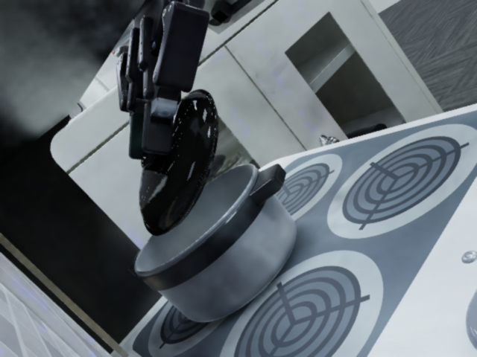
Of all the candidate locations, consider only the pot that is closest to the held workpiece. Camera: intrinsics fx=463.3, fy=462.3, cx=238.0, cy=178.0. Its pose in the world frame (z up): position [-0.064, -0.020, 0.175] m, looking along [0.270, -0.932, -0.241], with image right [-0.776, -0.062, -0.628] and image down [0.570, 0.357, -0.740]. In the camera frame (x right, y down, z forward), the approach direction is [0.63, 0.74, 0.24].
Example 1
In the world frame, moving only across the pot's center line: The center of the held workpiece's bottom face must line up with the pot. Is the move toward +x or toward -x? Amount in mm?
9.5 mm +x
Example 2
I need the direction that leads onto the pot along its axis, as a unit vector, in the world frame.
[0.00, 0.00, -1.00]
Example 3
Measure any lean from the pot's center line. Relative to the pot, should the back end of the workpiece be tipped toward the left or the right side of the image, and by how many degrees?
Toward the right side, 28 degrees
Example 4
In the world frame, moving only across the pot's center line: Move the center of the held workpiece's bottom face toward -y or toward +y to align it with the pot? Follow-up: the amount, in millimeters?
29.4 mm +y
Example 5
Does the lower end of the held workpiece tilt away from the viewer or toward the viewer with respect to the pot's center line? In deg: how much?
16° away
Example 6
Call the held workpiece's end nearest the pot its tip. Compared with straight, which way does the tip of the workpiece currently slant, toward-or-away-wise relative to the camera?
Away from the camera
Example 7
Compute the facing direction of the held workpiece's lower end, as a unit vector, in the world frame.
[-0.34, -0.40, -0.85]
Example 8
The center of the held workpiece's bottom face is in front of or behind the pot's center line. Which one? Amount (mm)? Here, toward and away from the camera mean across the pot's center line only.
Hard to tell from this view: probably between 15.0 mm behind and 29.0 mm behind. I'd look again from closer, or from another side.
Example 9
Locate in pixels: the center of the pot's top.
[193, 214]
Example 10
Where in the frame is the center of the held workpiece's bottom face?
[180, 163]
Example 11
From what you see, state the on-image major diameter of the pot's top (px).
160
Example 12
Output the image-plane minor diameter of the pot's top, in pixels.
38
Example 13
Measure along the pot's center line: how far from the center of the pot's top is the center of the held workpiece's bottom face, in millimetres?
33.7 mm
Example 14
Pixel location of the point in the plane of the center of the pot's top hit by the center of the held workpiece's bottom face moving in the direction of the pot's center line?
[207, 193]
